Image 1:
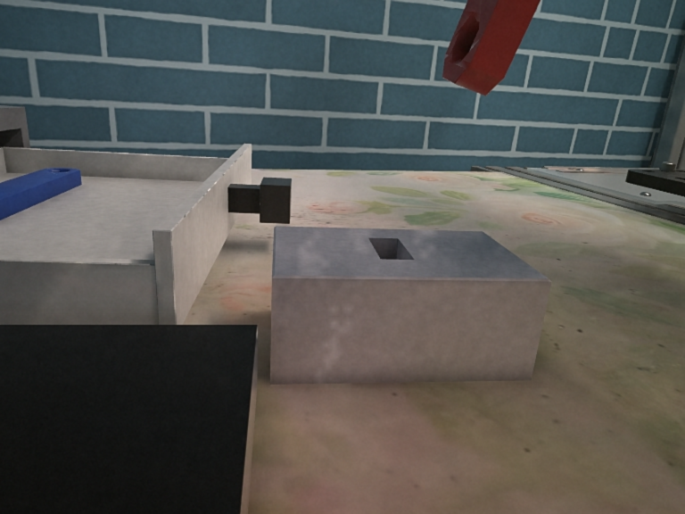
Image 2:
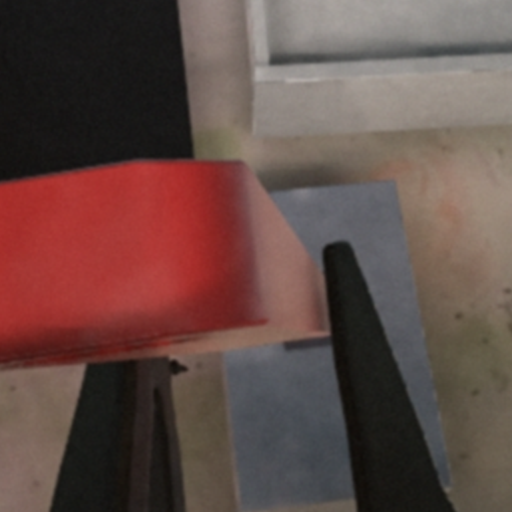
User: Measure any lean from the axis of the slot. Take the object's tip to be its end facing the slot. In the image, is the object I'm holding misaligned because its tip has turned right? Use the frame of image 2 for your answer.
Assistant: Yes
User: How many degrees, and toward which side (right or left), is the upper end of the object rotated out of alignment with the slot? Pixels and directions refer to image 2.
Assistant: 3.1° to the left
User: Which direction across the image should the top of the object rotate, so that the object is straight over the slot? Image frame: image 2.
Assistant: Right
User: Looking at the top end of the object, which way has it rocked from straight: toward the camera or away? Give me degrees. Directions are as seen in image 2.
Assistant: Toward the camera, 17.4°
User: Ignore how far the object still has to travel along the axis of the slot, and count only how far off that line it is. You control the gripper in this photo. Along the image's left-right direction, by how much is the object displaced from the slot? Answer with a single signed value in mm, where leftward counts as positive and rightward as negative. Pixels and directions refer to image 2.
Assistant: +9.2 mm
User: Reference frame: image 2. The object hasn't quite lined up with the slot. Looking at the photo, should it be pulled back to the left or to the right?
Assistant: It should be pulled back to the right.
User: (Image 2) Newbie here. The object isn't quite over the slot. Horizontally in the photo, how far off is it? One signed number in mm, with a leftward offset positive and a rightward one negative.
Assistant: +9.2 mm
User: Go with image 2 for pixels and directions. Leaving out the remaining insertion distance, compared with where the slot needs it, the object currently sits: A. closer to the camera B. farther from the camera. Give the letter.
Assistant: A
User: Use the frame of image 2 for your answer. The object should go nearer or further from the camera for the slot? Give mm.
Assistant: Further, 15.2 mm.
